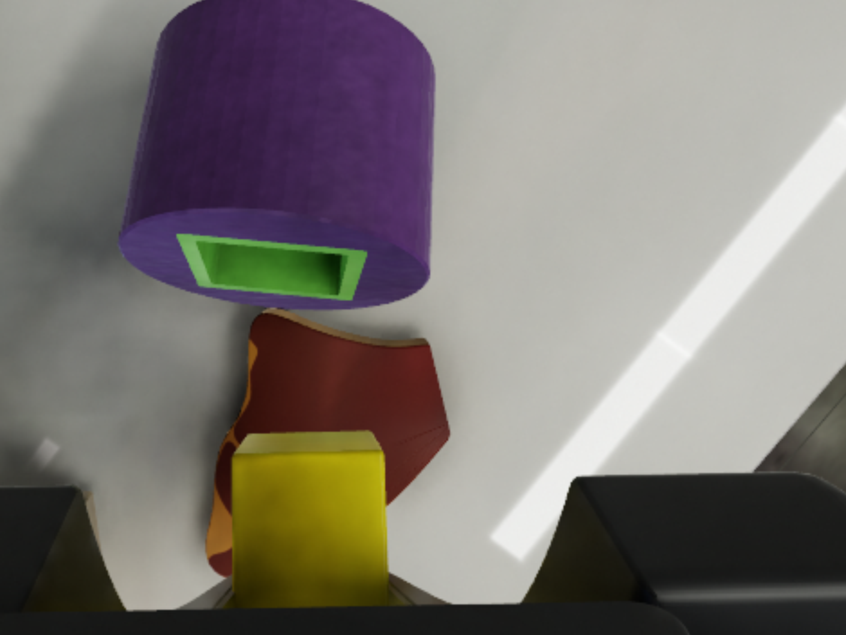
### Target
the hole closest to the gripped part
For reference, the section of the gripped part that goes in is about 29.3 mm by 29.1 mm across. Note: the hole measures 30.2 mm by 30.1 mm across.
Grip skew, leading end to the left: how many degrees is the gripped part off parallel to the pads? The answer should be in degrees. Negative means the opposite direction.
0.6
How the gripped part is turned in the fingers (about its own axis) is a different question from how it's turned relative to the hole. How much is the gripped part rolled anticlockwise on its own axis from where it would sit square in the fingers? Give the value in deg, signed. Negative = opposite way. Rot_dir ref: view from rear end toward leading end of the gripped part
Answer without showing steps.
1.8
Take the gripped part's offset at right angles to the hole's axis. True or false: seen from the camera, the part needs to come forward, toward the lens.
True
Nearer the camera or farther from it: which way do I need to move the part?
Nearer the camera.
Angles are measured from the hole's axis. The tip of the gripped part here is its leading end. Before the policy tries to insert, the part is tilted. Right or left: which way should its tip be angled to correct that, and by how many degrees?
Right, 7.3 degrees
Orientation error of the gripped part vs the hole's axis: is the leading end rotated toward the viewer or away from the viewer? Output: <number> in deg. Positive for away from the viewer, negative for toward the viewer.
-11.6
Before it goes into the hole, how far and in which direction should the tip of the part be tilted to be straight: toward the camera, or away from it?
11.6° away from the camera
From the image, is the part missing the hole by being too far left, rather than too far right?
No
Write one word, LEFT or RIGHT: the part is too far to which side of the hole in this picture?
RIGHT
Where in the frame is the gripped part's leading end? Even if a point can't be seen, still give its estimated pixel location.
(308, 441)
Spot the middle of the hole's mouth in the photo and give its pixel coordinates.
(273, 270)
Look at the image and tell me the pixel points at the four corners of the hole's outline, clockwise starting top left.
(195, 240), (348, 255), (338, 295), (211, 283)
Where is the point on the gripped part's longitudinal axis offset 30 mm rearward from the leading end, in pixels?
(313, 593)
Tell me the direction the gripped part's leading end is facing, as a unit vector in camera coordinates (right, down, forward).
[-0.03, -0.99, 0.16]
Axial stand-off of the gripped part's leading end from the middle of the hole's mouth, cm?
3.38 cm
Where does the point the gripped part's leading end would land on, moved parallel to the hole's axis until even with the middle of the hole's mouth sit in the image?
(321, 286)
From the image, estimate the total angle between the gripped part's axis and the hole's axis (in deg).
13.7 degrees
